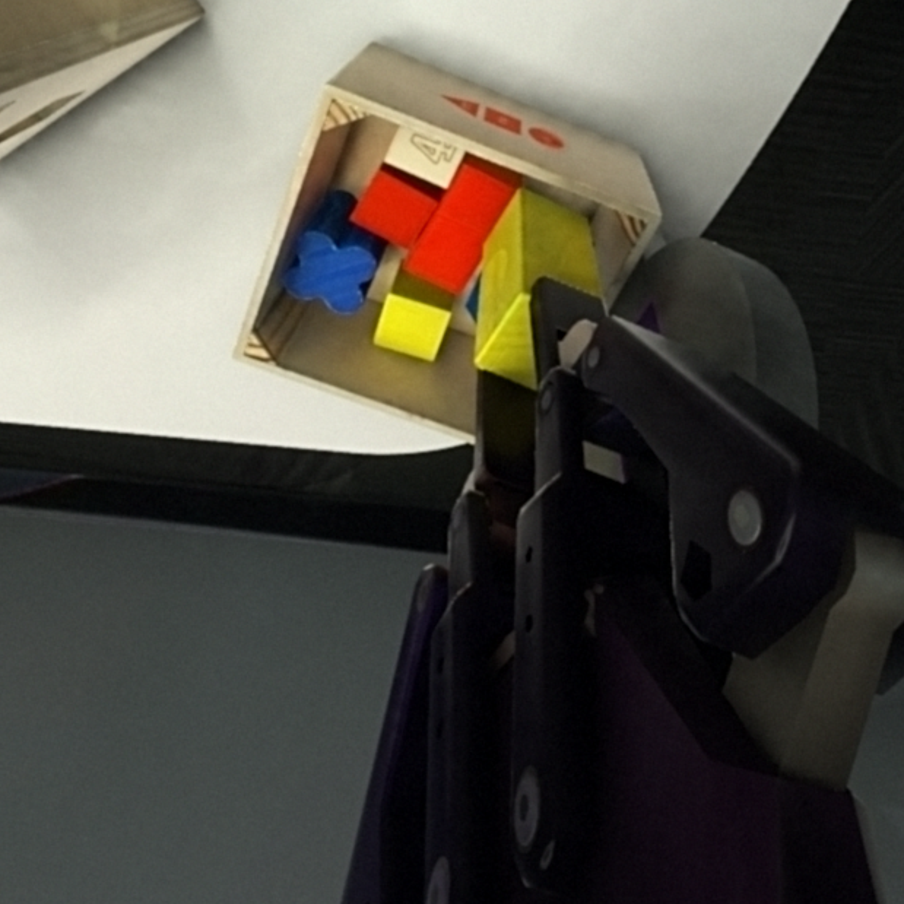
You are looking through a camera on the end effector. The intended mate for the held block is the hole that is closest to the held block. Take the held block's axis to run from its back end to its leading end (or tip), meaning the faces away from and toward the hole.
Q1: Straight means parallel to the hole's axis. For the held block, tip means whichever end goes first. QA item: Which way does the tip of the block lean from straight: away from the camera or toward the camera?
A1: The tip leans 4° away from the camera.
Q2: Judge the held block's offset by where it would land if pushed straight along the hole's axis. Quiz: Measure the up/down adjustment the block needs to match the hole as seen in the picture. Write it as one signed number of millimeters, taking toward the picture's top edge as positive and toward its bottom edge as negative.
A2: -21.2 mm
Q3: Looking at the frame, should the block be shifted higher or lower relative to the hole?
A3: Lower
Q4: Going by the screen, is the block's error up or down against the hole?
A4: The error is up on the screen.
